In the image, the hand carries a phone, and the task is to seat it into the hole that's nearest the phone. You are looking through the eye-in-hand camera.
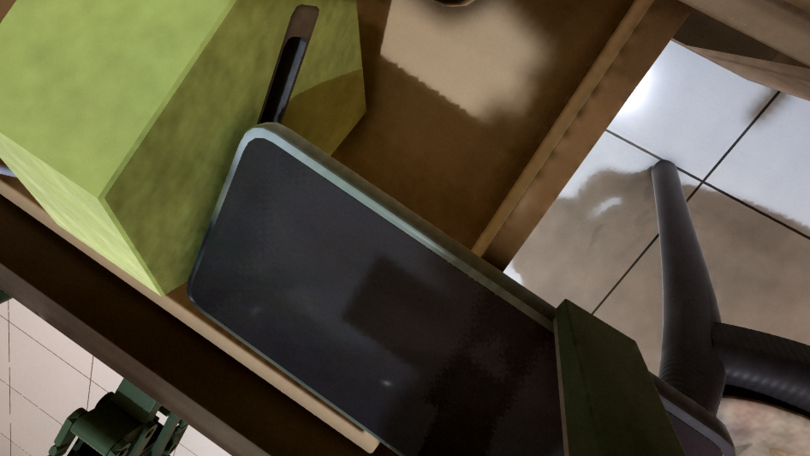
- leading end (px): (218, 211)
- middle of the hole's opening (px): (262, 145)
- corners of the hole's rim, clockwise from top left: (287, 36), (308, 37), (243, 227), (222, 239)
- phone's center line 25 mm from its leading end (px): (278, 252)
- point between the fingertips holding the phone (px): (508, 396)
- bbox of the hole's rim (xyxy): [222, 36, 308, 239]
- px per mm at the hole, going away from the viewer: 1.3
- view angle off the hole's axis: 64.2°
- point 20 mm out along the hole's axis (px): (308, 175)
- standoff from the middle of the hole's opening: 2 mm
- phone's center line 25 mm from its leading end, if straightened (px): (279, 250)
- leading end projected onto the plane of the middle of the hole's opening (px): (213, 207)
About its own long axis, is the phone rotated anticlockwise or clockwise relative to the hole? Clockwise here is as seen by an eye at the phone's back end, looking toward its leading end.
clockwise
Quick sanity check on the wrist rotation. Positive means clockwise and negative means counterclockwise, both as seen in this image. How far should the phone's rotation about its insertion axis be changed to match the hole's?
-1.6°
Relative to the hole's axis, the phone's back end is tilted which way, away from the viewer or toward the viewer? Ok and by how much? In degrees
2.7° away
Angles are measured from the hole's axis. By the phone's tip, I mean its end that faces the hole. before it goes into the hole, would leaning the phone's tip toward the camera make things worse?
yes
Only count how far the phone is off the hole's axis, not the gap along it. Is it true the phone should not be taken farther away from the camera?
No
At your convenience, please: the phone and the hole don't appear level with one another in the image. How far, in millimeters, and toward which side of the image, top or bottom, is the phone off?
Toward the bottom, 27 mm
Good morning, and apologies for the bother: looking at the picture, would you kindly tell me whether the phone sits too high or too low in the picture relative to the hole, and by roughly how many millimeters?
Too low, by 27 mm
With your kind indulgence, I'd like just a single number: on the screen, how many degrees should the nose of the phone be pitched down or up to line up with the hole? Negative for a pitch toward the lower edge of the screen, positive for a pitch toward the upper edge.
-1.8°
